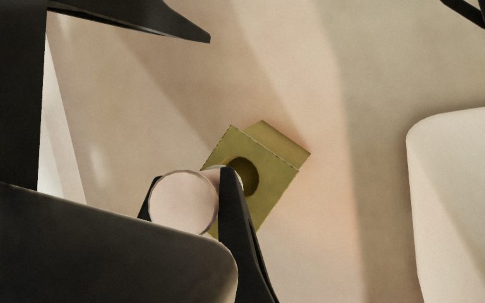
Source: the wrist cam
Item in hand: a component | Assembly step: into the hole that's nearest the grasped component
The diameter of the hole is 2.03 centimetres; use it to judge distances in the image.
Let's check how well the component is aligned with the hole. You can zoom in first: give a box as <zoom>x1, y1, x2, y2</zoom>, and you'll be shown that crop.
<zoom>160, 130, 280, 250</zoom>
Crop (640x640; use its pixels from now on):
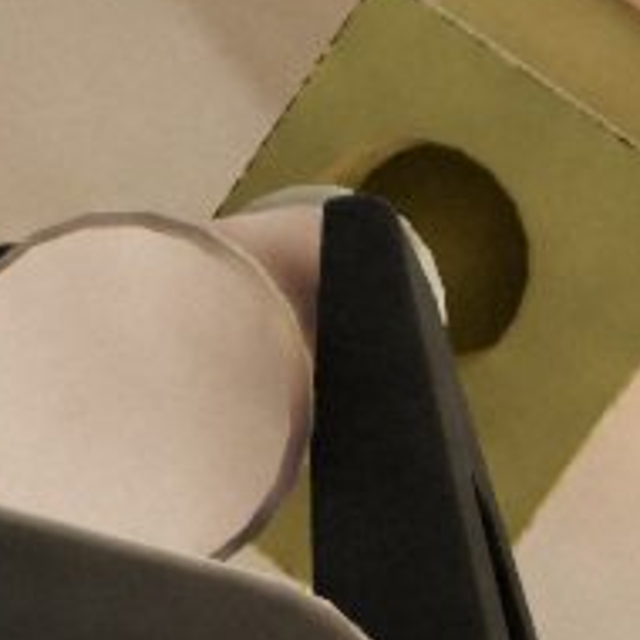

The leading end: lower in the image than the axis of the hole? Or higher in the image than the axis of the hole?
Lower

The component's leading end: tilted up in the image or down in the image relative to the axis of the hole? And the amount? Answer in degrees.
1° up

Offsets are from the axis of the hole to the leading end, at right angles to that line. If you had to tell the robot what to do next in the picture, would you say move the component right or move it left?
I'd say move it right.

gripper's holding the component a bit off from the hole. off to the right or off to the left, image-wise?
to the left

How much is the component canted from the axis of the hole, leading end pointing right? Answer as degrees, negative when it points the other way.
0

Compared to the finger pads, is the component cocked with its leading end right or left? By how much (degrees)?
0°

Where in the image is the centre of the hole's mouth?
[407, 260]

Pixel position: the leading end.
[318, 314]

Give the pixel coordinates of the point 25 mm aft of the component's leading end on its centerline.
[242, 348]

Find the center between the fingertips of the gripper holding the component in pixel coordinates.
[205, 256]

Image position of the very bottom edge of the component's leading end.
[319, 445]

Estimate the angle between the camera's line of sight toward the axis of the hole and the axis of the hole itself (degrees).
8

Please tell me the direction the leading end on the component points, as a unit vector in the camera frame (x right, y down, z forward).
[0.13, 0.01, 0.99]

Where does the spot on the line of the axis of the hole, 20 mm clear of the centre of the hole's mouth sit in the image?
[370, 271]

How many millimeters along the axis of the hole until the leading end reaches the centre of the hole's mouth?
Hard to tell when looking along the axis: roughly 14 to 34 mm. A side view would settle it.

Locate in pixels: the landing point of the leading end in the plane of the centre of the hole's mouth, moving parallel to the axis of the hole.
[383, 290]
